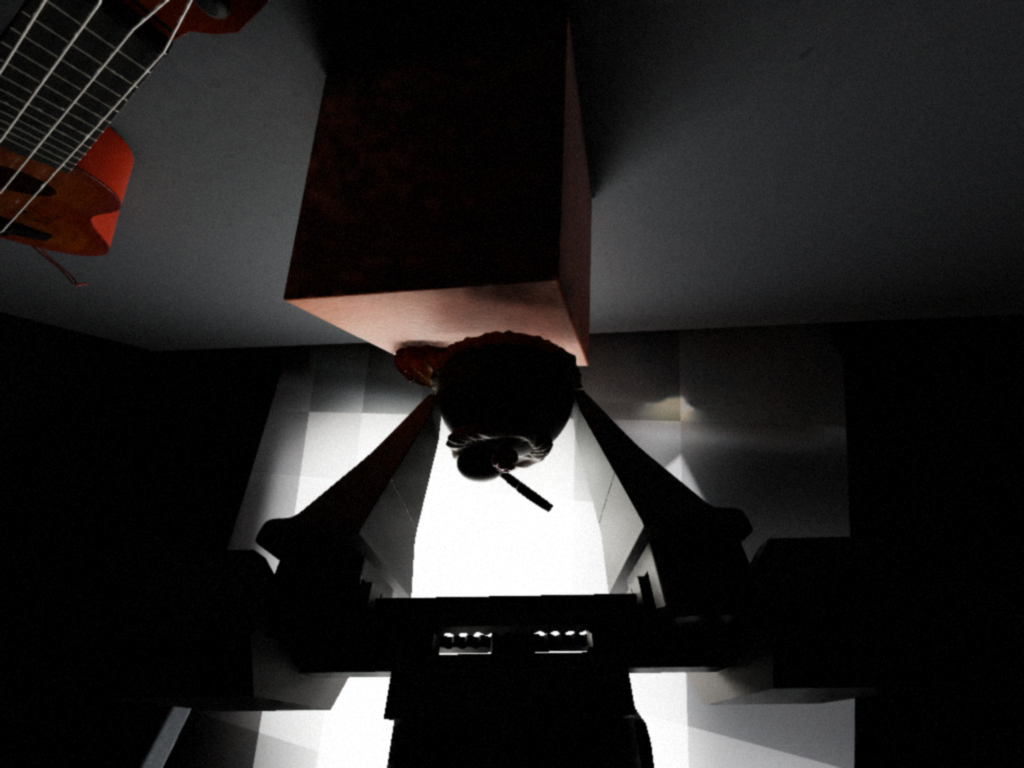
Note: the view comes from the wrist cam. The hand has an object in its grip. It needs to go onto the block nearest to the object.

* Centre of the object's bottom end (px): (507, 377)
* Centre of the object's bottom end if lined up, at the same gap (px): (461, 374)
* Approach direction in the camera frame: [0.06, -0.98, 0.20]
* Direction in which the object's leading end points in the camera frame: [0.00, -0.84, 0.54]
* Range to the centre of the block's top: 17.5 cm
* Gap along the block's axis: 16.1 mm
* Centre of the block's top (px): (464, 339)
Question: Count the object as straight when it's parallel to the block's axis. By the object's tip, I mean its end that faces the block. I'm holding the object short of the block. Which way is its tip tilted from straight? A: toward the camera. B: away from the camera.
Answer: B
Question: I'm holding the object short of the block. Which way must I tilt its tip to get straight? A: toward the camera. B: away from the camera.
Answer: A
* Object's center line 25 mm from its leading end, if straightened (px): (503, 434)
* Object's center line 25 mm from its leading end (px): (506, 428)
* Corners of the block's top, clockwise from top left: (279, 299), (559, 278), (589, 366), (419, 368)
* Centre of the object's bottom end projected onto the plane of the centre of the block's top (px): (509, 342)
